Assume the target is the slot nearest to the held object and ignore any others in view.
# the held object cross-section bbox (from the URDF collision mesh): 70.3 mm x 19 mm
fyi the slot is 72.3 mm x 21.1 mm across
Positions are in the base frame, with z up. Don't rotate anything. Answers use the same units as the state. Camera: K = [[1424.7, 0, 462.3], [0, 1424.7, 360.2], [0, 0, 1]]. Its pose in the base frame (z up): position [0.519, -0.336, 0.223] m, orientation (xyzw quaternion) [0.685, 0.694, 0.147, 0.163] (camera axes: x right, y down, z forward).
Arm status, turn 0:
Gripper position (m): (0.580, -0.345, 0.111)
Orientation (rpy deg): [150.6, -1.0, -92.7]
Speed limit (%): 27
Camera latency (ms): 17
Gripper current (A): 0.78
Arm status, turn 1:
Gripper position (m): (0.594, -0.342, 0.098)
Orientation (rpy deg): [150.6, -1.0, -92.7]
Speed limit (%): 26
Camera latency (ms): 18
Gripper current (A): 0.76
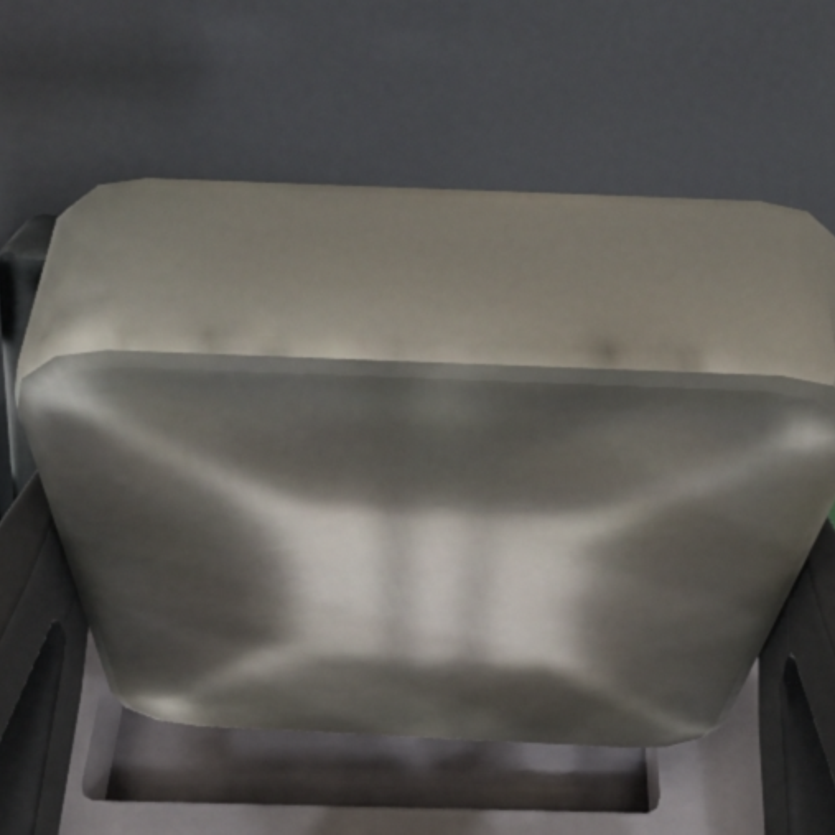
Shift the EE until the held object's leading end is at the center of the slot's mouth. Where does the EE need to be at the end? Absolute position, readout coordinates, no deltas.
(0.607, -0.348, 0.093)
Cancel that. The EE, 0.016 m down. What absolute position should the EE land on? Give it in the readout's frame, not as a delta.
(0.594, -0.342, 0.082)
